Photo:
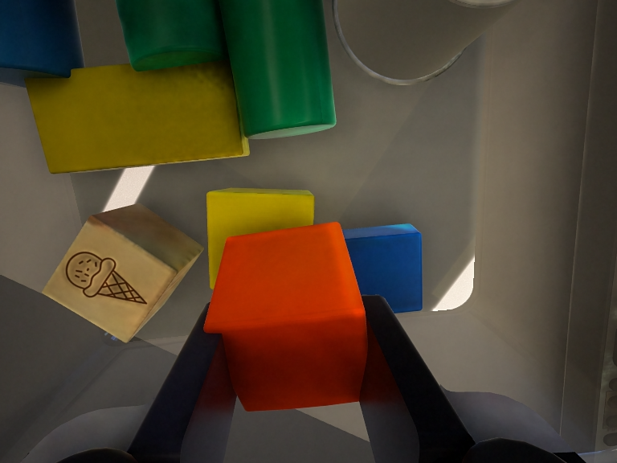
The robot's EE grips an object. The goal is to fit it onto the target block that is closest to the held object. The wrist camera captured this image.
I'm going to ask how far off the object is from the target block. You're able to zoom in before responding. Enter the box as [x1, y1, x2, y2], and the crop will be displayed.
[60, 40, 390, 370]
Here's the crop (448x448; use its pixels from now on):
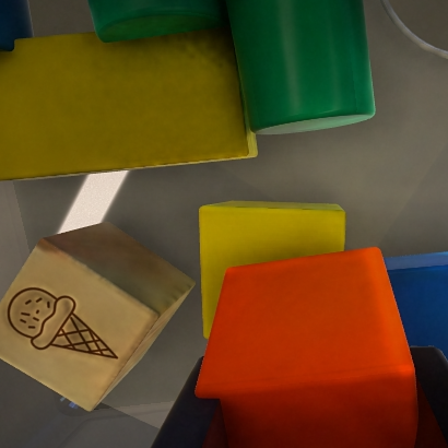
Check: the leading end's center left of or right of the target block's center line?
Right
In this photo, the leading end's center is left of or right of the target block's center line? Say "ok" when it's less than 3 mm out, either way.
Right
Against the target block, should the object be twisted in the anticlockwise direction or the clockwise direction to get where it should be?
clockwise
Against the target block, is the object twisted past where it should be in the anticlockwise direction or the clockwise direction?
anticlockwise
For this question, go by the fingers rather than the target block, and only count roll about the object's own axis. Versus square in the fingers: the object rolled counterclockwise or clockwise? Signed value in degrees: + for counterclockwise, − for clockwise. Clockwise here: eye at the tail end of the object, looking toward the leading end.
9.7
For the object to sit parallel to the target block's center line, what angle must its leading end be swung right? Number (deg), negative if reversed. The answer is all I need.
4.4
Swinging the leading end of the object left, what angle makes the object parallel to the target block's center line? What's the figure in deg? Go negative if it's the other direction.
-4.4
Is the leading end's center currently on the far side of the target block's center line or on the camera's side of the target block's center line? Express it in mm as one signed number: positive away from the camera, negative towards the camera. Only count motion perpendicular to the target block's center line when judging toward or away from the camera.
3.8
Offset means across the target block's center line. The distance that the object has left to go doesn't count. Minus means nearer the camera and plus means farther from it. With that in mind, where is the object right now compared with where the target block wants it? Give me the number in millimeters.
+3.8 mm
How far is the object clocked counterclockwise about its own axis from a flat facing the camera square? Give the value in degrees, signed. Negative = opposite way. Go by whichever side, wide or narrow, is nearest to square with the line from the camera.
10.7
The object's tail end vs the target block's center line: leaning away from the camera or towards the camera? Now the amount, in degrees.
Away, 20.8°
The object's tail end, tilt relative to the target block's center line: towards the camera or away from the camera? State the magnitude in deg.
Away, 20.8°
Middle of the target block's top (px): (271, 278)
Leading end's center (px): (316, 316)
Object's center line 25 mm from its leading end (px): (314, 426)
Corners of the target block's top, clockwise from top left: (197, 205), (346, 211), (340, 345), (200, 341)
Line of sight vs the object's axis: 41.3°
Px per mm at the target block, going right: 4.7
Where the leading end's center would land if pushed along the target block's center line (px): (316, 305)
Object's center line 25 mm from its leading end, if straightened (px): (314, 377)
